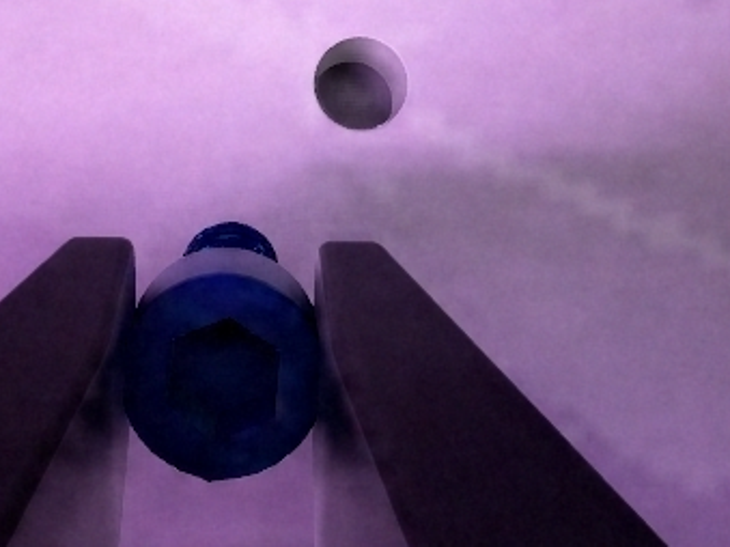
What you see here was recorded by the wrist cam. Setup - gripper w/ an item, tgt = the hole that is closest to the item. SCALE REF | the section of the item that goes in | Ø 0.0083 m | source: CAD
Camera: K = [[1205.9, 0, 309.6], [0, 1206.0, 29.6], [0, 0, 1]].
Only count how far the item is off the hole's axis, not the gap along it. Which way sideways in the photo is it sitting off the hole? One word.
left
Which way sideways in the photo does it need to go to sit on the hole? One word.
right
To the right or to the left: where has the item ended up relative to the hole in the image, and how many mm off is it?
To the left, 12.2 mm
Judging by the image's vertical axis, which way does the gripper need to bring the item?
Up
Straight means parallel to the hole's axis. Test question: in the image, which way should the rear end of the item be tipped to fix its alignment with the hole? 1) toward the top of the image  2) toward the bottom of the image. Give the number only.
1
